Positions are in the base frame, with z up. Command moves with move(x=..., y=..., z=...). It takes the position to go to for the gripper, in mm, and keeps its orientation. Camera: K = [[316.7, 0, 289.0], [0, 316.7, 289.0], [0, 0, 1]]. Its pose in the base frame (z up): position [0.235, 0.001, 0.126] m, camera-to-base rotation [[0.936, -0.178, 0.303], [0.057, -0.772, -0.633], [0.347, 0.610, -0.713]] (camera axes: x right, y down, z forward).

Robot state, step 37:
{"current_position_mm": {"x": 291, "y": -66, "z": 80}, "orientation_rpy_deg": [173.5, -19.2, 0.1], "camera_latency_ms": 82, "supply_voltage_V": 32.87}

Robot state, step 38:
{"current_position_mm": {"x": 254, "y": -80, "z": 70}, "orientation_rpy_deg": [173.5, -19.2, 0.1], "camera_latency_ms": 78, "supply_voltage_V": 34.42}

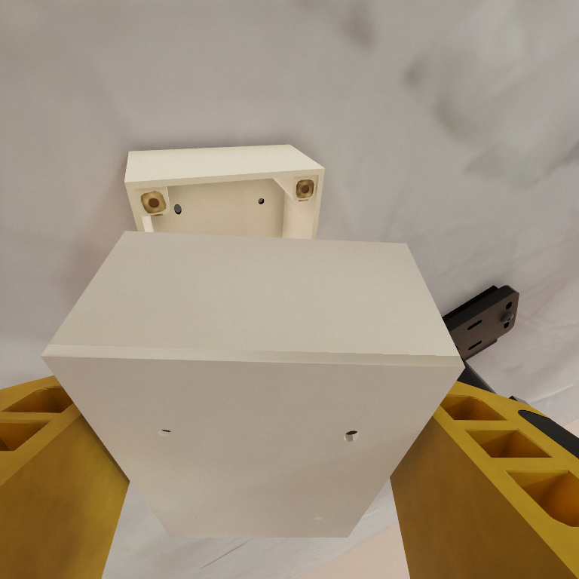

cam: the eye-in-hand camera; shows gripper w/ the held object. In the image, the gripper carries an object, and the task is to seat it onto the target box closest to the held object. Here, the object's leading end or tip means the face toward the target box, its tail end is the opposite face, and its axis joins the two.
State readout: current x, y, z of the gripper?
{"x": 254, "y": -80, "z": 70}
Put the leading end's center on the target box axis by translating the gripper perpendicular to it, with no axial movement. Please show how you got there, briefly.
Now at {"x": 254, "y": -80, "z": 70}
Move by {"x": 1, "y": 0, "z": 0}
x: 254 + 1 = 255
y: -80 + 0 = -80
z: 70 + 0 = 70
So: move(x=255, y=-80, z=70)
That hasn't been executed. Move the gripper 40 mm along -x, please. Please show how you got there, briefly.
Now at {"x": 254, "y": -80, "z": 70}
Move by {"x": -40, "y": 0, "z": 0}
x: 254 - 40 = 214
y: -80 + 0 = -80
z: 70 + 0 = 70
So: move(x=214, y=-80, z=70)
